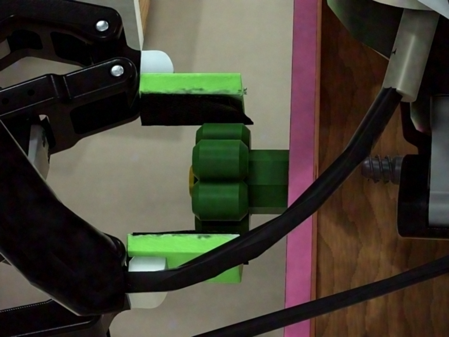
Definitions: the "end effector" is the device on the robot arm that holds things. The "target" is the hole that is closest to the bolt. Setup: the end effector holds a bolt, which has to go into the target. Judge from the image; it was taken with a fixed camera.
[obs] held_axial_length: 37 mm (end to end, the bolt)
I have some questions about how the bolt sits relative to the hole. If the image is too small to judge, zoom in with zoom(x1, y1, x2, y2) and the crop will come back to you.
zoom(290, 90, 440, 240)
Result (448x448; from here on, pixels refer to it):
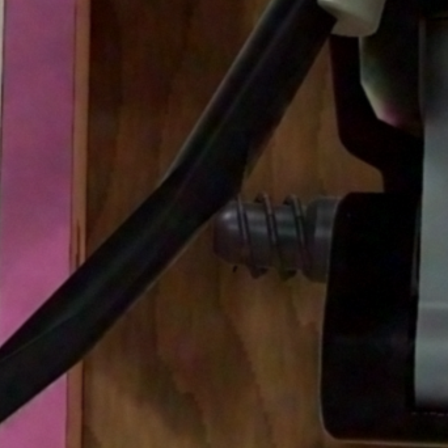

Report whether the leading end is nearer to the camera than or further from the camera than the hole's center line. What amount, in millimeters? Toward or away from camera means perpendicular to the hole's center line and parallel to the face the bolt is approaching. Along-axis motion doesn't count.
Unclear from this view: probably between 10.0 mm nearer and 11.0 mm further. A closer look or another angle would help.

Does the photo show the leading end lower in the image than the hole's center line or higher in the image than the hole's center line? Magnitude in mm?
Higher, 4.9 mm

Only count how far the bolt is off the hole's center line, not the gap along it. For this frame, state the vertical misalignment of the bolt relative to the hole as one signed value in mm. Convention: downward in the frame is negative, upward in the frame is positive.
+4.9 mm

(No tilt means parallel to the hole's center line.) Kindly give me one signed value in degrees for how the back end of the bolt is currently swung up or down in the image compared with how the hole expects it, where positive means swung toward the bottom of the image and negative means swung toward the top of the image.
+4.2°

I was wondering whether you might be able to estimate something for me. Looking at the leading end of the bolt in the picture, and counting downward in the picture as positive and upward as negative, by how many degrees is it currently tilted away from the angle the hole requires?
-4.2°
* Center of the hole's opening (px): (78, 274)
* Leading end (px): (213, 231)
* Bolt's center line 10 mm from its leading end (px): (302, 238)
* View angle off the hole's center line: 88.4 degrees
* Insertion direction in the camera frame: [-1.00, -0.01, 0.08]
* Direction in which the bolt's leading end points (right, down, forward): [-0.99, -0.08, 0.12]
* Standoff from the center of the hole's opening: 15.1 mm
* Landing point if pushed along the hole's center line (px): (79, 230)
